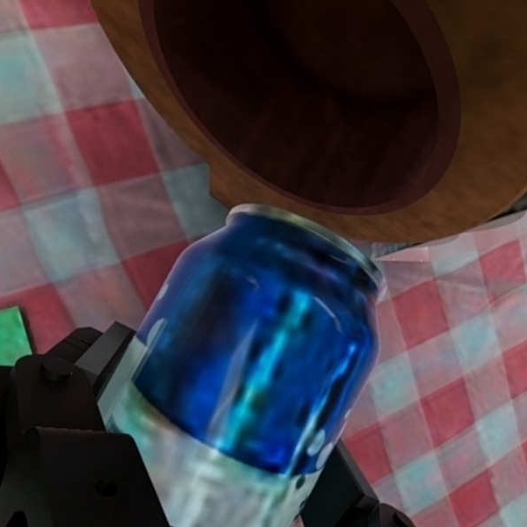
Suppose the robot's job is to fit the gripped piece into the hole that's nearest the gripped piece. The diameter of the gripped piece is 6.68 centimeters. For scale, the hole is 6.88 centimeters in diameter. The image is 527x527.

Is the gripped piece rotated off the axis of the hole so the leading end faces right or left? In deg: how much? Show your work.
Leading end at (305, 257)
50 mm back along its center line: (229, 398)
If it were straight, that would be at (227, 397)
The difference has a component of 2.3 px right
At about 3.23 px/mm, that's 2.3 / 3.23 = 0.7 mm
Its back end leans asin(0.7 / 50) = 1° that way, so its leading end points left
Answer: 1 degree left
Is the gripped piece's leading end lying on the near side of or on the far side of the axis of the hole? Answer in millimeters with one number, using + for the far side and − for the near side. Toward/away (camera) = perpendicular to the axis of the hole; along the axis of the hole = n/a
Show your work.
Leading end at (305, 257), hole at (287, 113)
Gap along the axis ≈ 18.3 mm
Pushed straight in, it lands at (332, 208)
Its miss has a component of 55.3 px to the far side
Scale that way ≈ 2.04 px/mm
Offset = 55.3 / 2.04 = 27.1 mm
Answer: 27.1
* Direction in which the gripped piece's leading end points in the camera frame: [0.47, -0.88, 0.06]
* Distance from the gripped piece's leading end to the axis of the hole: 35.6 mm
